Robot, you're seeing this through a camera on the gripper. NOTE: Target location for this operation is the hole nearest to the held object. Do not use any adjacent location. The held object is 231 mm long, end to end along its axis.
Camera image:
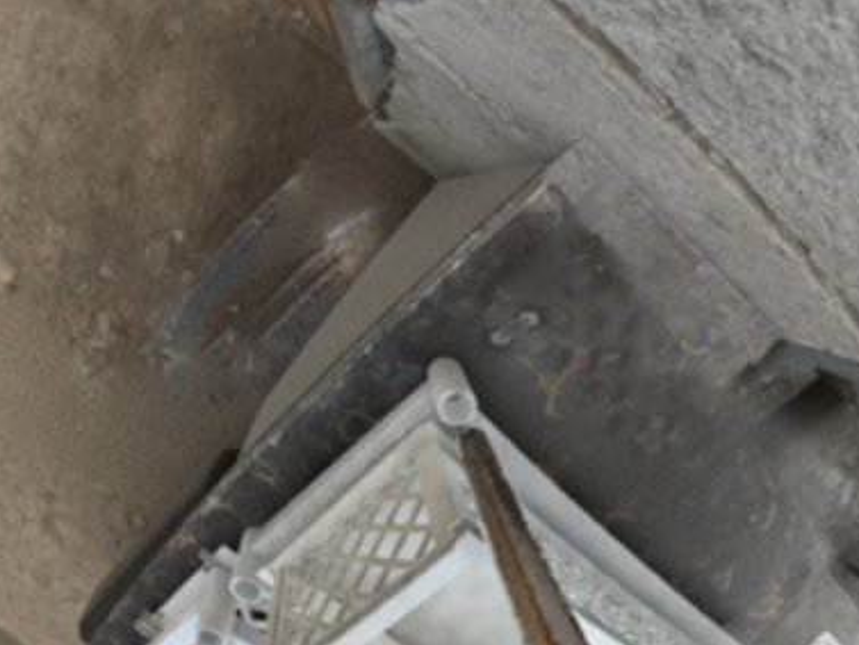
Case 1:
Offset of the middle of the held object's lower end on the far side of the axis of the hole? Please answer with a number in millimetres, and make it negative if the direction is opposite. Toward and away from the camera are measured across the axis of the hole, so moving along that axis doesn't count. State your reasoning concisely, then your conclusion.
Leading end at (471, 442), hole at (457, 407)
Gap along the axis ≈ 28.0 mm
Pushed straight in, it lands at (461, 418)
Its miss has a component of 11.7 px to the far side
Scale that way ≈ 1.81 px/mm
Offset = 11.7 / 1.81 = 6.5 mm
=> 6.5
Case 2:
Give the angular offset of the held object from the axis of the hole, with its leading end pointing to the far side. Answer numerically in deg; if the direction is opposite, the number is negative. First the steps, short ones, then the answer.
Leading end at (471, 442)
50 mm back along its center line: (490, 493)
If it were straight, that would be at (493, 498)
The difference has a component of 6.2 px to the near side
At about 2.18 px/mm, that's 6.2 / 2.18 = 2.8 mm
Its tail end leans asin(2.8 / 50) = 3° that way, so its leading end points to the far side
=> 3
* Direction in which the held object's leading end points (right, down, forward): [-0.30, -0.13, 0.95]
